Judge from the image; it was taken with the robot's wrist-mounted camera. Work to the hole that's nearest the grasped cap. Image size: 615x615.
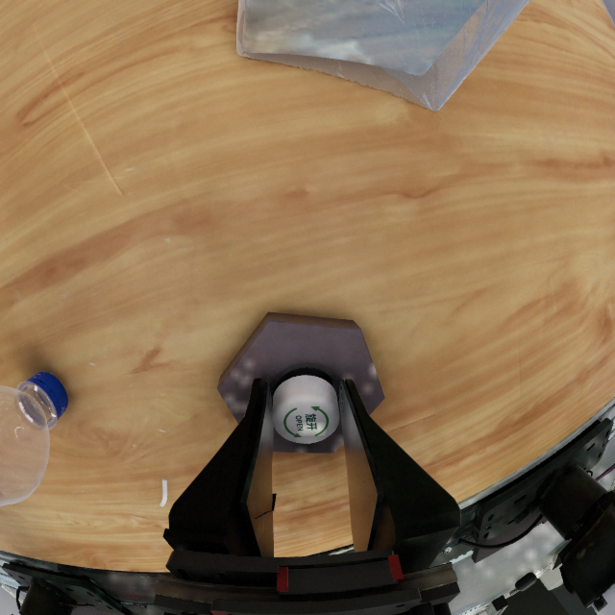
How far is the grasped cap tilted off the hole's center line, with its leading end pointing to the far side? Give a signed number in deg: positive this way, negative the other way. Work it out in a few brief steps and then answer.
Leading end at (305,401)
10 mm back along its center line: (305,414)
If it were straight, that would be at (307,412)
The difference has a component of 2.0 px to the far side
At about 1.8 px/mm, that's 2.0 / 1.8 = 1.1 mm
Its tail end leans asin(1.1 / 10) = 6° that way, so its leading end points to the near side
Answer: -6

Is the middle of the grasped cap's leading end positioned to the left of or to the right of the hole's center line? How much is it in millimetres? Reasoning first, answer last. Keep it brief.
Leading end at (305,401), hole at (304,396)
Gap along the axis ≈ 4.7 mm
Pushed straight in, it lands at (303,396)
Its miss has a component of 1.0 px left
Scale that way ≈ 2.05 px/mm
Offset = 1.0 / 2.05 = 0.5 mm
Answer: left, 0.5 mm

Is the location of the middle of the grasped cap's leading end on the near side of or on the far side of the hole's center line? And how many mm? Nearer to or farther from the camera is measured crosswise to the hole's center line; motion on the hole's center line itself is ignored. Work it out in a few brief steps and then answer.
Leading end at (305,401), hole at (304,396)
Gap along the axis ≈ 4.7 mm
Pushed straight in, it lands at (303,396)
Its miss has a component of 0.6 px to the near side
Scale that way ≈ 1.73 px/mm
Offset = 0.6 / 1.73 = 0.3 mm
Answer: near side, 0.3 mm

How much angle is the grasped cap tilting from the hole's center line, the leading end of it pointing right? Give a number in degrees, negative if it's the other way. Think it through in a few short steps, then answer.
Leading end at (305,401)
10 mm back along its center line: (305,414)
If it were straight, that would be at (307,412)
The difference has a component of 2.7 px left
At about 2.23 px/mm, that's 2.7 / 2.23 = 1.2 mm
Its tail end leans asin(1.2 / 10) = 7° that way, so its leading end points right
Answer: 7

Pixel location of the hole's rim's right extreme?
(336,388)

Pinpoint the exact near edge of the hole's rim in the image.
(298,368)

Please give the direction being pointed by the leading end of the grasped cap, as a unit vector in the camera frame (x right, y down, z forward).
[-0.04, -0.38, 0.93]

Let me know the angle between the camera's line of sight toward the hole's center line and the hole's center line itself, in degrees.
32 degrees
